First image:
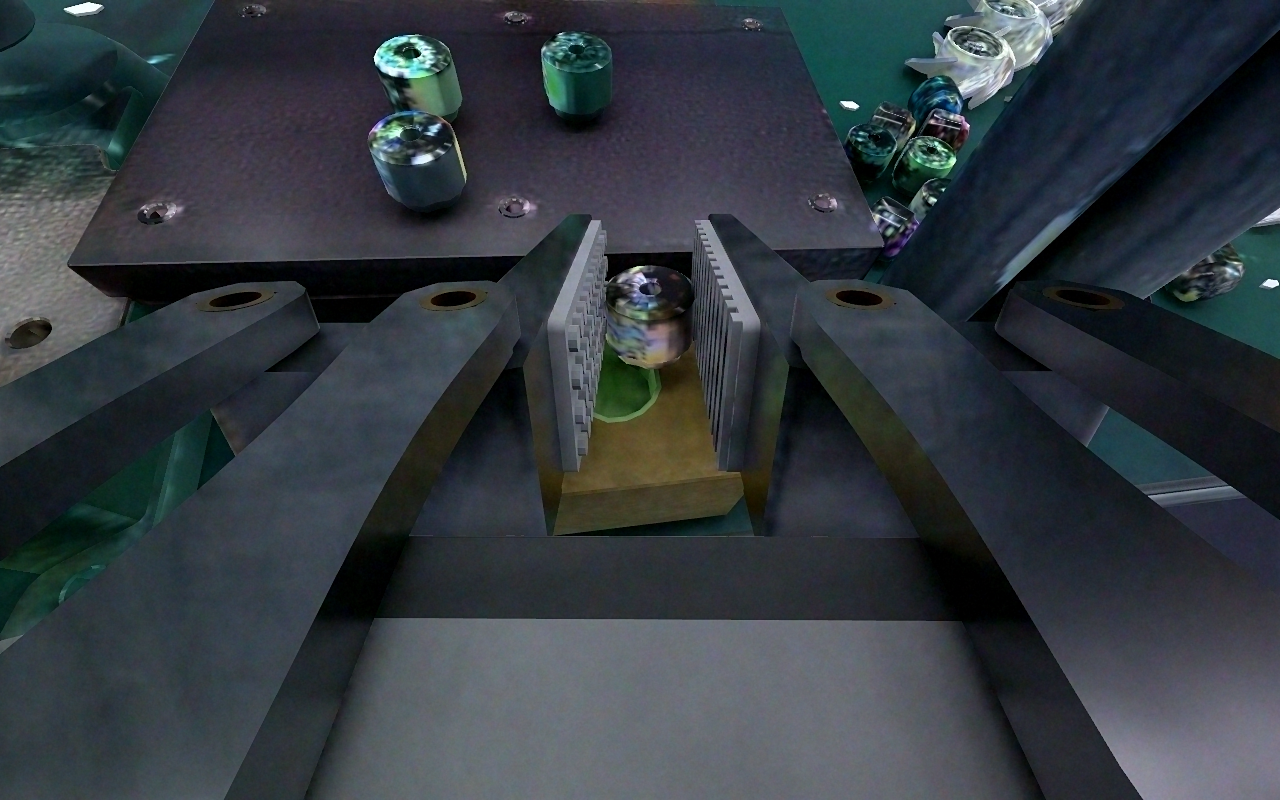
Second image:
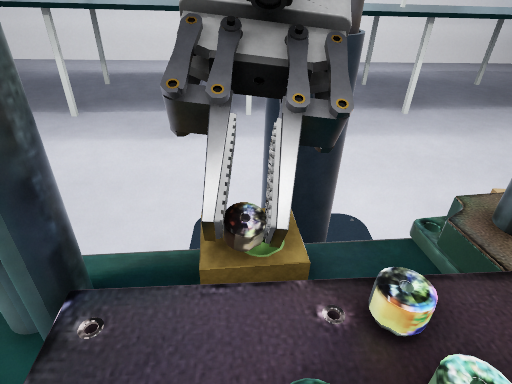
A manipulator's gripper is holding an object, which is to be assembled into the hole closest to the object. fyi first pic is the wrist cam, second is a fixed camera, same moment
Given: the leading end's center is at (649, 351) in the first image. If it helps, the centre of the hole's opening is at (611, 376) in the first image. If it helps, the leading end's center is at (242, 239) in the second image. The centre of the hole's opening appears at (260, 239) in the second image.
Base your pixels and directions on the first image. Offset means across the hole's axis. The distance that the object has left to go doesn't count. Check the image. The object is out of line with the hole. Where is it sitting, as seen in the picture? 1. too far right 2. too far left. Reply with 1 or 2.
1
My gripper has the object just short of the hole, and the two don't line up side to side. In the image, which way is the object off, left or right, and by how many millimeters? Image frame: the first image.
Right, 8.0 mm
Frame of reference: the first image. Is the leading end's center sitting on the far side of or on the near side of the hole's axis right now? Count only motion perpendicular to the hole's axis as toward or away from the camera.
Far side
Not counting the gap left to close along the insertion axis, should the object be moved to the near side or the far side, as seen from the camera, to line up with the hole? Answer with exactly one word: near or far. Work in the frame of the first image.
near
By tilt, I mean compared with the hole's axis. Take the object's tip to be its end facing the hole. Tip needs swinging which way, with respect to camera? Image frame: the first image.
Away from the camera.
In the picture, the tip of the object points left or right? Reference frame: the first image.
right
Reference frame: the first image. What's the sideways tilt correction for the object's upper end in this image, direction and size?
Right, 5.6°
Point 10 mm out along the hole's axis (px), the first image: (612, 352)
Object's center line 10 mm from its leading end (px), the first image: (649, 315)
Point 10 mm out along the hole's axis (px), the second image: (261, 223)
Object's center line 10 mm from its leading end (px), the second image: (244, 226)
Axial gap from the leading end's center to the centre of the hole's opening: 4.0 mm
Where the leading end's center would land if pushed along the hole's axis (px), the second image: (242, 245)
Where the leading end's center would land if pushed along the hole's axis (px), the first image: (648, 360)
